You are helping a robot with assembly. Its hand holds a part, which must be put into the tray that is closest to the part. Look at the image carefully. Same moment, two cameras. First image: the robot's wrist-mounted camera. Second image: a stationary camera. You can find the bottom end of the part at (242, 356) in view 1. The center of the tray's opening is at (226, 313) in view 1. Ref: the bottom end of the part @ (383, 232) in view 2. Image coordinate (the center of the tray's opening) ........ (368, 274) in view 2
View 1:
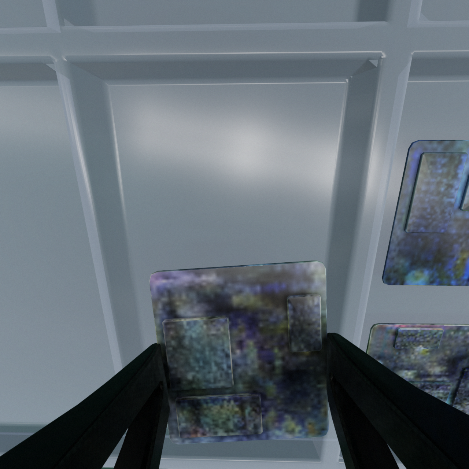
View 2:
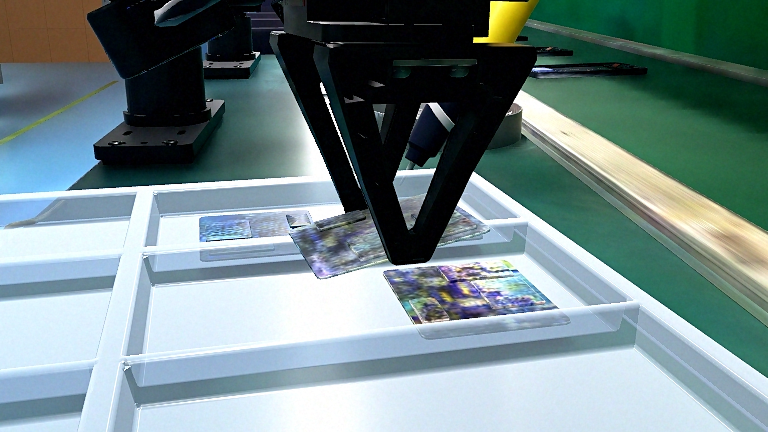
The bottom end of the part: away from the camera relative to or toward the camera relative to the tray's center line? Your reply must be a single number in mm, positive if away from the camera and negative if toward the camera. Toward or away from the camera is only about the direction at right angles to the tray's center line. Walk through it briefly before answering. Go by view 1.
View 1: leading end at (242, 356), tray at (226, 313)
View 2: leading end at (383, 232), tray at (368, 274)
Let g be the gap along the axis, d the offset away from view 1's camera, and s the offset to the right in view 1
s ≈ 6.4 mm
In view 1 it looks 14.1 mm out along the axis: 0.58 g + 0.81 d - 0.04 s = 14.1
In view 2 it looks 16.3 mm out along the axis: 0.93 g + 0.07 d + 0.37 s = 16.3
Solving: g = 14.4 mm, d = 7.4 mm
Answer: 7.4

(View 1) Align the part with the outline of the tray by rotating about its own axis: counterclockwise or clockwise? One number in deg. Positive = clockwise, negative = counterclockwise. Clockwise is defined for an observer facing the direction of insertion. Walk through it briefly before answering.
Across its leading end, its midline runs from (160, 361) to (326, 352)
Matched to the tray, that would run from (159, 356) to (326, 357)
So it's rolled about 4° counterclockwise
Answer: 4

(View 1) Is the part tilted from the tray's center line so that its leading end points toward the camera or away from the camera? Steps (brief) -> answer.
If it were straight, the part would be seen about 44° from end-on
It's seen about 34° from end-on
Its tail end leans 44 - 34 = 10° toward the camera, so its leading end points away from the camera
Answer: Away
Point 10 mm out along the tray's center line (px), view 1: (225, 330)
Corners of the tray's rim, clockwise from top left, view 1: (64, 58), (384, 54), (322, 462), (138, 458)
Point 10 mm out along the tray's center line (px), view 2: (368, 249)
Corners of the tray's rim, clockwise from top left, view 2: (141, 252), (528, 221), (634, 300), (122, 355)
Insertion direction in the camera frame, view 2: [0.00, 0.95, 0.31]
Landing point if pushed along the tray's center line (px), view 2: (383, 266)
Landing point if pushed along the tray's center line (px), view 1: (242, 329)

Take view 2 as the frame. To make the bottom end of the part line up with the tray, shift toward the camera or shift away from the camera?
Toward

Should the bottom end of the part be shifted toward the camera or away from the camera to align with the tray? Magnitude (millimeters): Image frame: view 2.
7.7 mm toward
